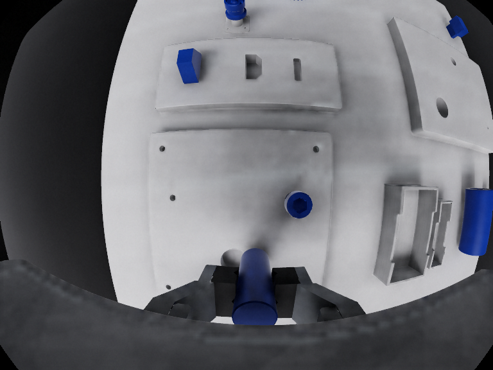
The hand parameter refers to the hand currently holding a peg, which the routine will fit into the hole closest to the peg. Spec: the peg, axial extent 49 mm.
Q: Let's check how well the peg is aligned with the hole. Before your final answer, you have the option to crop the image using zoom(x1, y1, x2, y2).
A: zoom(190, 220, 310, 340)
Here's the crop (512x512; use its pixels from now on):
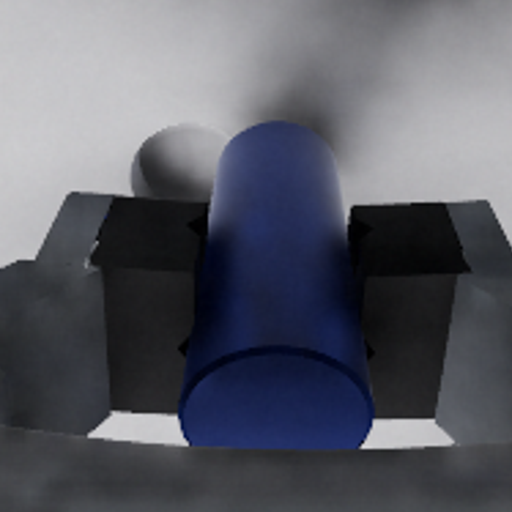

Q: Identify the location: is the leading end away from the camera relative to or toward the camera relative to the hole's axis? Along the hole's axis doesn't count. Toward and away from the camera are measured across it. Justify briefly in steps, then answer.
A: Leading end at [277, 174], hole at [191, 181]
Gap along the axis ≈ 4.7 mm
Pushed straight in, it lands at [277, 161]
Its miss has a component of 30.9 px toward the camera
Scale that way ≈ 6.5 px/mm
Offset = 30.9 / 6.5 = 4.8 mm
Answer: toward

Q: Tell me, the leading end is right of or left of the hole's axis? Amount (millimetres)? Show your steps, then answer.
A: Leading end at [277, 174], hole at [191, 181]
Gap along the axis ≈ 4.7 mm
Pushed straight in, it lands at [277, 161]
Its miss has a component of 82.1 px right
Scale that way ≈ 7.26 px/mm
Offset = 82.1 / 7.26 = 11.3 mm
Answer: 11.3 mm right

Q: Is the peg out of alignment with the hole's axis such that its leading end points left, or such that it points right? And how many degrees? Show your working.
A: Leading end at [277, 174]
30 mm back along its center line: [276, 299]
If it were straight, that would be at [274, 291]
The difference has a component of 3.4 px right
At about 9.97 px/mm, that's 3.4 / 9.97 = 0.3 mm
Its tail end leans asin(0.3 / 30) = 1° that way, so its leading end points left
Answer: 1° left

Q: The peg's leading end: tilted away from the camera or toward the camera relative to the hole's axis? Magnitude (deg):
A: 2° toward

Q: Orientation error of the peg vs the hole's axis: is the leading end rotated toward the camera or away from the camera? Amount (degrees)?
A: 2° toward
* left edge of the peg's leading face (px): [216, 167]
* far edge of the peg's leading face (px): [269, 226]
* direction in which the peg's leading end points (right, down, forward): [0.04, -0.08, 1.00]
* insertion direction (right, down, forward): [0.05, -0.04, 1.00]
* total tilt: 2°
